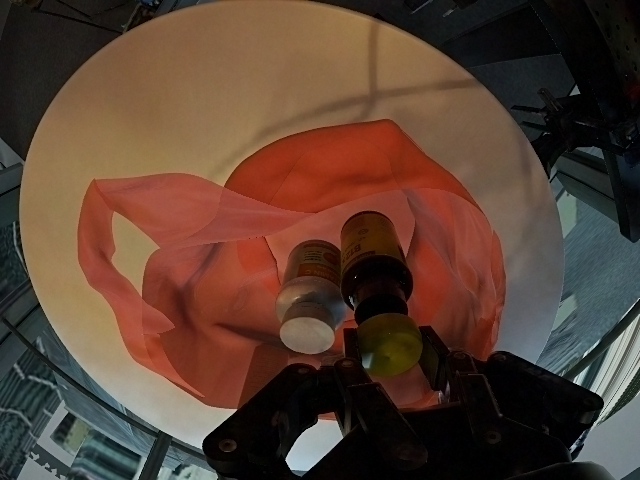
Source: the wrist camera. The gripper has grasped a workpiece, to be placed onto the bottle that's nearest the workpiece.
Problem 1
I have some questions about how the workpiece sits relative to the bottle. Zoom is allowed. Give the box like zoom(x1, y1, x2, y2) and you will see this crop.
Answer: zoom(330, 280, 430, 380)
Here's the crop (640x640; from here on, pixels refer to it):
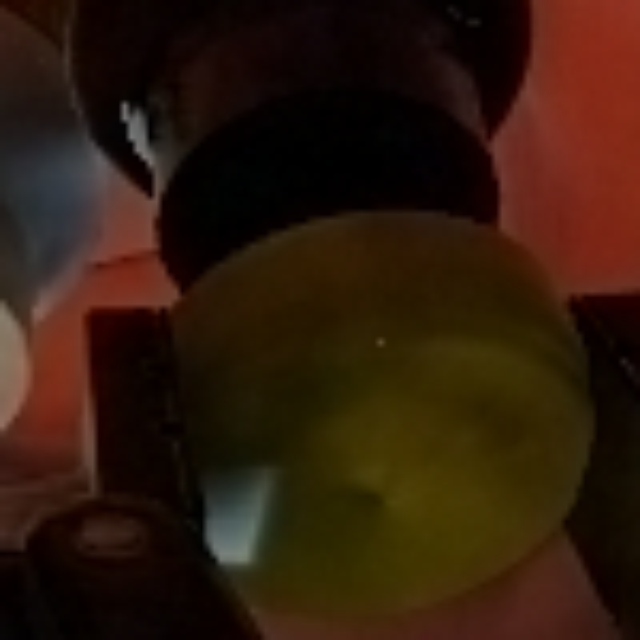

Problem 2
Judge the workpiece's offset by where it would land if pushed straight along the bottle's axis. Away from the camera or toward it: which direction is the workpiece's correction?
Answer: Toward the camera.

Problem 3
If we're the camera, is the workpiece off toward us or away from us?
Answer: away from us

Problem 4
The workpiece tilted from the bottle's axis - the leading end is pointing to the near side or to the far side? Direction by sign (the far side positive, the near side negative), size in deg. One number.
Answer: 1

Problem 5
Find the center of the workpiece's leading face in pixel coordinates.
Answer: (356, 373)

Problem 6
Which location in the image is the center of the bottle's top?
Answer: (329, 222)

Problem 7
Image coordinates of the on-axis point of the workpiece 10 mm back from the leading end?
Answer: (373, 454)

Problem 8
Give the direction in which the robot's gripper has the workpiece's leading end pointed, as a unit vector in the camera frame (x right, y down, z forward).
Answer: [0.01, -0.45, 0.89]

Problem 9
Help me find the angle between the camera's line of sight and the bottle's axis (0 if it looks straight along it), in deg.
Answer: 43

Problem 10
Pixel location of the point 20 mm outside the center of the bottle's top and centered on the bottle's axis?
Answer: (351, 378)

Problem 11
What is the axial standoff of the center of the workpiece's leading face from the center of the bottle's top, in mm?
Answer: 13.0

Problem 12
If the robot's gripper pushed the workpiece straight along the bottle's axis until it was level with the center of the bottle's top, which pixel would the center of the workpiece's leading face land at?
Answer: (341, 275)
